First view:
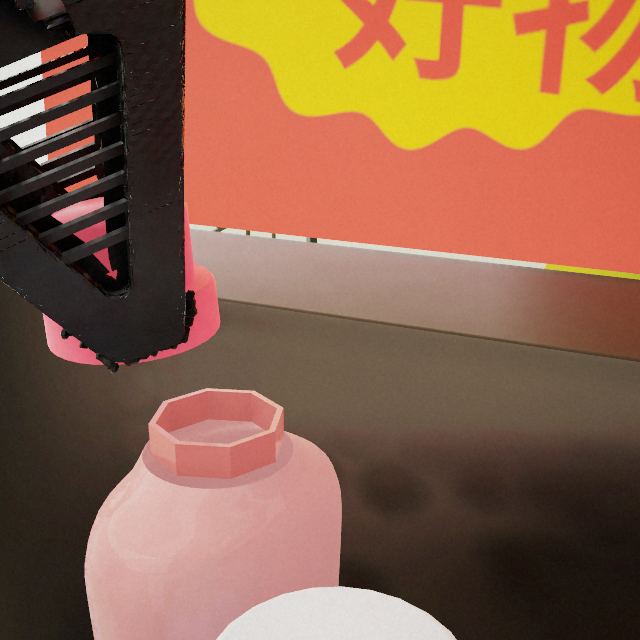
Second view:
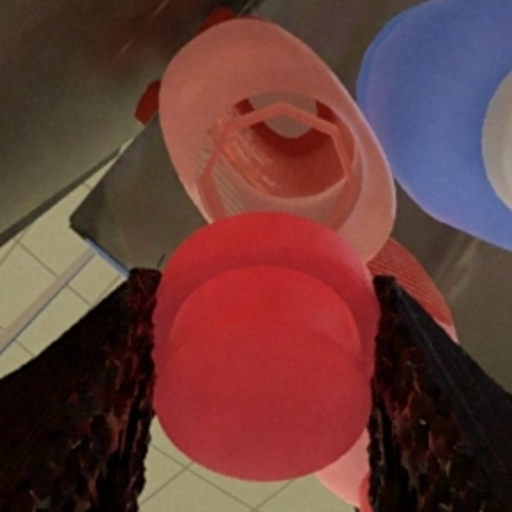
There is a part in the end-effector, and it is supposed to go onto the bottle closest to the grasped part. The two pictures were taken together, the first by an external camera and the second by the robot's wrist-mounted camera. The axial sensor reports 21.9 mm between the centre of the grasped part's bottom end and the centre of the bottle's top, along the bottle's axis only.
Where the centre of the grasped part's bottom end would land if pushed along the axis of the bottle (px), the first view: [142, 421]
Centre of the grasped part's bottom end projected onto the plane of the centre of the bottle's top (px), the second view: [267, 265]
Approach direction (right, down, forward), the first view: [0.00, 0.94, 0.34]
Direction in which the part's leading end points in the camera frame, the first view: [0.05, 0.93, 0.36]
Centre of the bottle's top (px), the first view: [217, 415]
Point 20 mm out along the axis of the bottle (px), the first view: [214, 333]
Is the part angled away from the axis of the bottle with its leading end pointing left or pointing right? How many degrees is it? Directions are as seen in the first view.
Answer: Right, 3.4°
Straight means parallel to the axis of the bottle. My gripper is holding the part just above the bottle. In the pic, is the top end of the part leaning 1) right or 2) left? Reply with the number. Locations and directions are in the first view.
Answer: 2
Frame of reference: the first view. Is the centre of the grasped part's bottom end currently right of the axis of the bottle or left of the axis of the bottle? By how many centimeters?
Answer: Left, 1.7 cm
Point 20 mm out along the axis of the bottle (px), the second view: [279, 214]
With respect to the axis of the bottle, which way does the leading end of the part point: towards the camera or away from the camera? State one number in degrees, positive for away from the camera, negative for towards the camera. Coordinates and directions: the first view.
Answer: 0.4
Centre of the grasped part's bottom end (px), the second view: [266, 312]
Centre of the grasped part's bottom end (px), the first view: [135, 330]
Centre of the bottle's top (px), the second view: [279, 184]
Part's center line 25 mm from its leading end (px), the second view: [262, 403]
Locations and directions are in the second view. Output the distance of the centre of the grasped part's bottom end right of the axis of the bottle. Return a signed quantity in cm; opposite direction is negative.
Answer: -0.2
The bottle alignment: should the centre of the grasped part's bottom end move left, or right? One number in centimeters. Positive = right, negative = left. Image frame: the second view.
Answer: 0.2
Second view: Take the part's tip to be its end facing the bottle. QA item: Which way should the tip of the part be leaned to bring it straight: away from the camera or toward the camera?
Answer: The tip should be leaned 3.5° away from the camera.
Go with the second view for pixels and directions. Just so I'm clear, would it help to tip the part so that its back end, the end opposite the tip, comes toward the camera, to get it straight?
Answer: Yes
